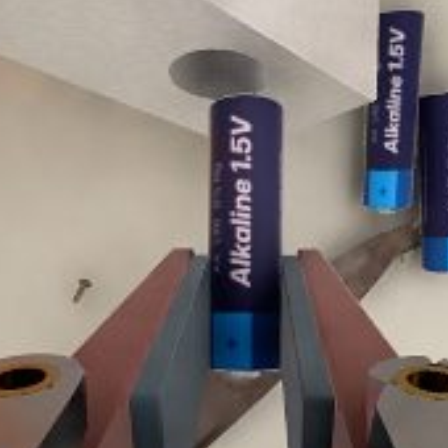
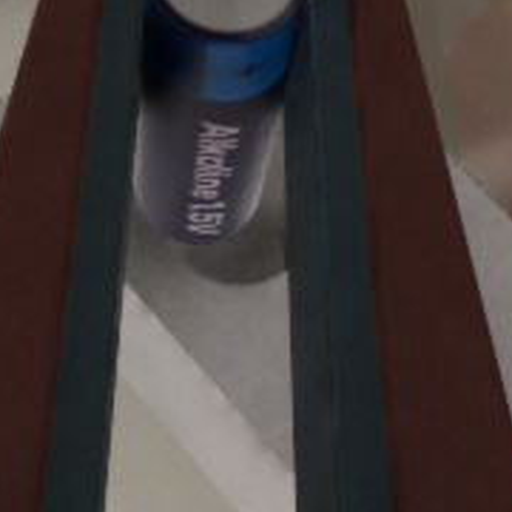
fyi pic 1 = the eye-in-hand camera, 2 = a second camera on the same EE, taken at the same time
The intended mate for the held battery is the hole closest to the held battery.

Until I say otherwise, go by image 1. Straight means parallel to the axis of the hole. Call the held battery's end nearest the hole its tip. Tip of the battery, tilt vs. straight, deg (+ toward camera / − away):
4°
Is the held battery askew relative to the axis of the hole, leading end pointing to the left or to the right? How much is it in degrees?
Left, 1 deg
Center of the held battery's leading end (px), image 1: (246, 108)
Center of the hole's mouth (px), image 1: (219, 76)
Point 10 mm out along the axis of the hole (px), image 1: (217, 129)
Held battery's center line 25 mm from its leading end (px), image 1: (245, 243)
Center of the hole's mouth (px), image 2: (238, 203)
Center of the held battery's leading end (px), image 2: (197, 184)
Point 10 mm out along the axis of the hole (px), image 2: (247, 178)
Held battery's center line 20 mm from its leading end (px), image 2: (207, 111)
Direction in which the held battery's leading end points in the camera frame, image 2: [-0.08, 0.54, 0.84]
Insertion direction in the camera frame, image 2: [-0.10, 0.47, 0.88]
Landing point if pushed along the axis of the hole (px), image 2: (193, 198)
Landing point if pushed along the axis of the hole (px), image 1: (247, 77)
